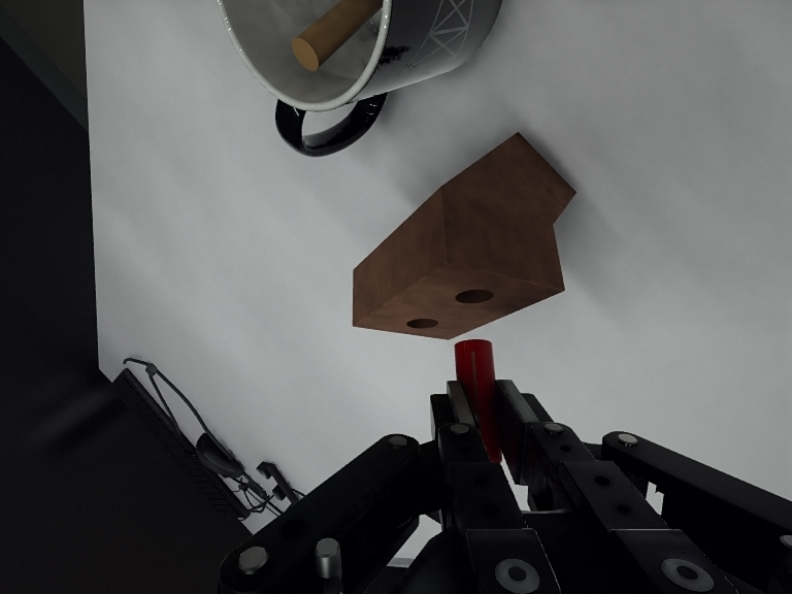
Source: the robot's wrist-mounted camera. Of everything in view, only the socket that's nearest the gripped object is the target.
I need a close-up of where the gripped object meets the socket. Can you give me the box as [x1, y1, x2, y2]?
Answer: [380, 280, 580, 480]
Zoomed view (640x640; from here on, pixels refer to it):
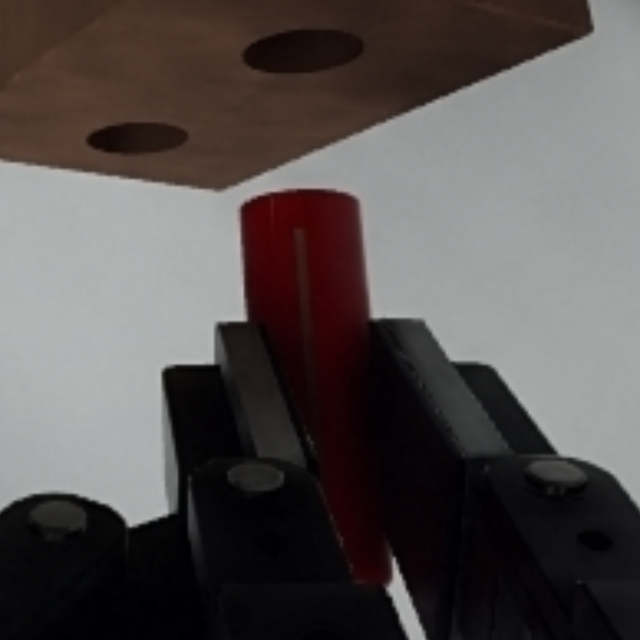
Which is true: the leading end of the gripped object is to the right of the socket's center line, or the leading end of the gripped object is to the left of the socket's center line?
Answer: left
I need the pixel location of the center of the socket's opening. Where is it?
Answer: (302, 52)
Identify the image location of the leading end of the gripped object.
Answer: (299, 204)
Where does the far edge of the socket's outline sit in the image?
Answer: (304, 73)
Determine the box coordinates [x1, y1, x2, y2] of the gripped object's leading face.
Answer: [238, 187, 360, 220]
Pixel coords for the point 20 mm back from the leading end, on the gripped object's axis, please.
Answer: (311, 362)
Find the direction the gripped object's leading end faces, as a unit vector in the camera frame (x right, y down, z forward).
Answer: [-0.01, -0.93, 0.37]
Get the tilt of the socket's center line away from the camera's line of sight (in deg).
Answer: 69
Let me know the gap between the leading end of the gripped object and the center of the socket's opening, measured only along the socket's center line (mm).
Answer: 21.8
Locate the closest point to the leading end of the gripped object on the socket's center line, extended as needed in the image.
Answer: (318, 208)
